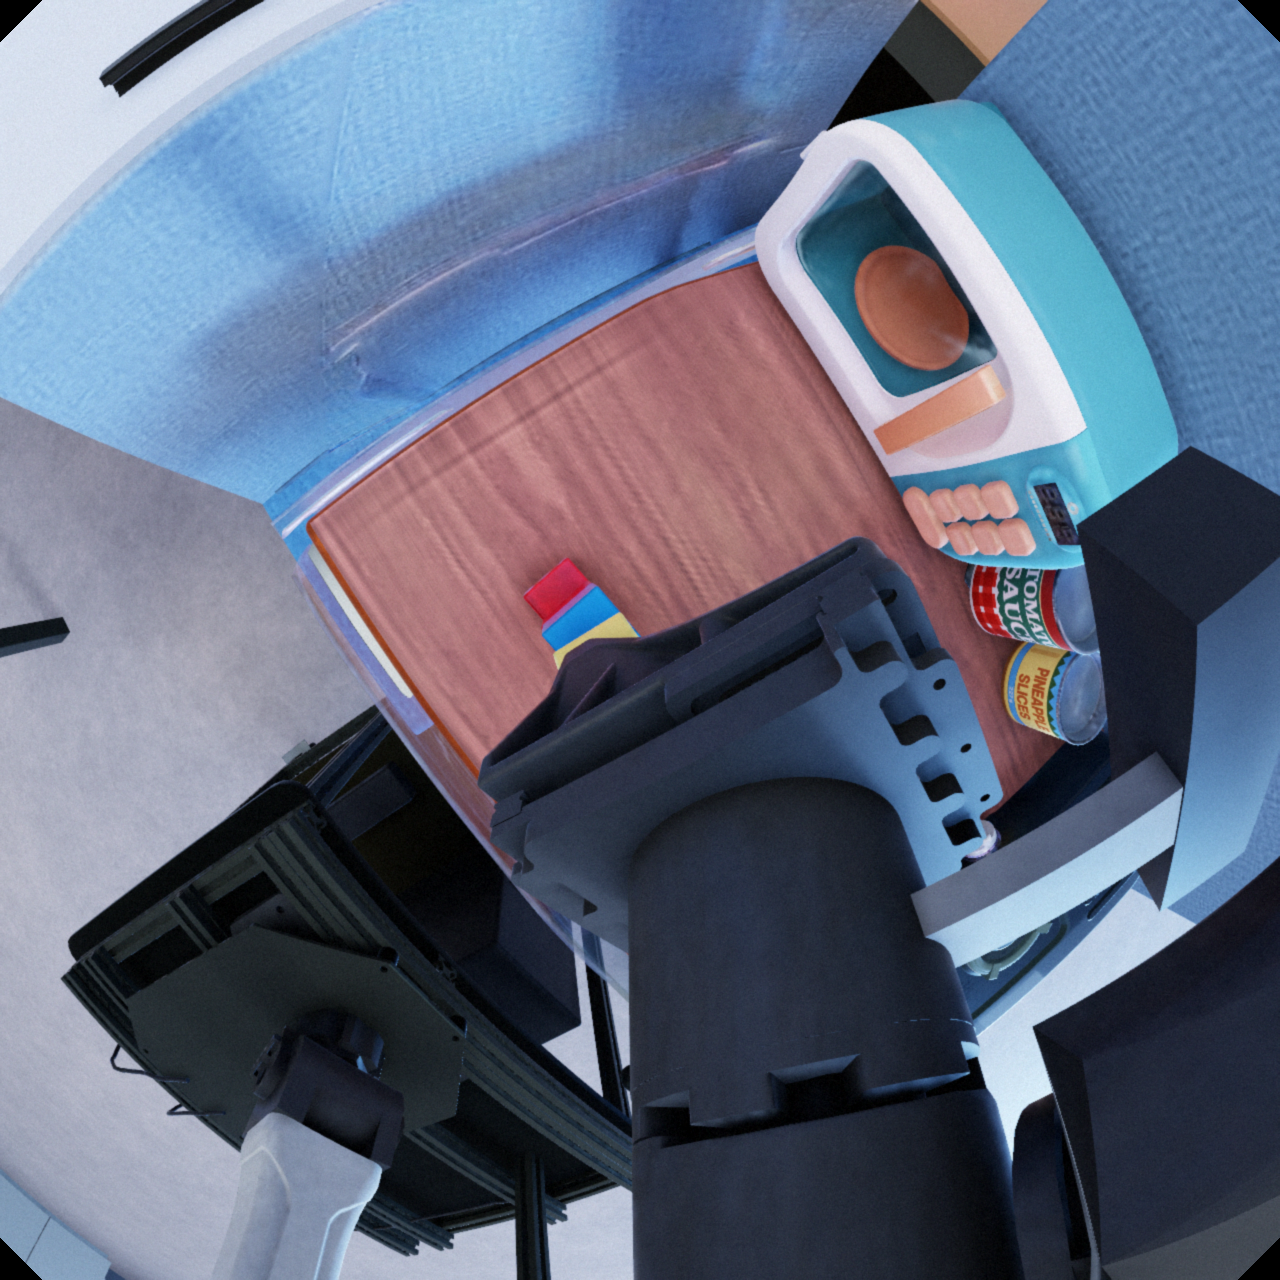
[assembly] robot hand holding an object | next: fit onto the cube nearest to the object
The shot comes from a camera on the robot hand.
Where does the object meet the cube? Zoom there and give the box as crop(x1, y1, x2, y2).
crop(530, 560, 760, 790)
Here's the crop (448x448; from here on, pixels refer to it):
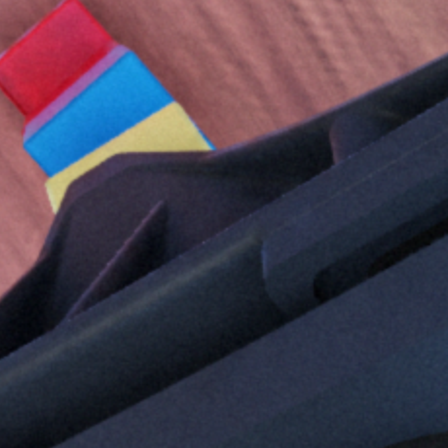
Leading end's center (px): [149, 200]
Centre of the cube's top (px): [123, 152]
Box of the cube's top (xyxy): [19, 47, 226, 254]
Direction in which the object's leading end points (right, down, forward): [-0.27, -0.38, 0.89]
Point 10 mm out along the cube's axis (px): [127, 159]

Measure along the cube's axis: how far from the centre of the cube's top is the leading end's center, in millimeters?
Unclear when looking along the axis: roughly 0 to 22 mm. A side view would settle it.
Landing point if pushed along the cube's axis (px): [144, 191]

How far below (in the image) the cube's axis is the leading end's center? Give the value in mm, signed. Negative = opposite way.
8

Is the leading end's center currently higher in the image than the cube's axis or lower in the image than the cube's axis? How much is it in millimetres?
8 mm lower

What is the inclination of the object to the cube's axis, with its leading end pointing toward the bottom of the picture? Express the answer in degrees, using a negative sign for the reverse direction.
-14

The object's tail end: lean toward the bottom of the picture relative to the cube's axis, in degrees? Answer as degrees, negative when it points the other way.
14

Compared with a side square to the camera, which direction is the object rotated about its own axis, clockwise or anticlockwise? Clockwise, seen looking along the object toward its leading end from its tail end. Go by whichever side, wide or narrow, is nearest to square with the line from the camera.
Anticlockwise

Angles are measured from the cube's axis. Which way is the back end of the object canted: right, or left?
It's canted right.

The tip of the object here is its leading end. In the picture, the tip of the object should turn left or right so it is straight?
right

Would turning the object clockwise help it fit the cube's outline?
No.

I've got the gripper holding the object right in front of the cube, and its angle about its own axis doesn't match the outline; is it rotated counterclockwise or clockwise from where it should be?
It's rotated 8° clockwise from where it should be.
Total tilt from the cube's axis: 16°
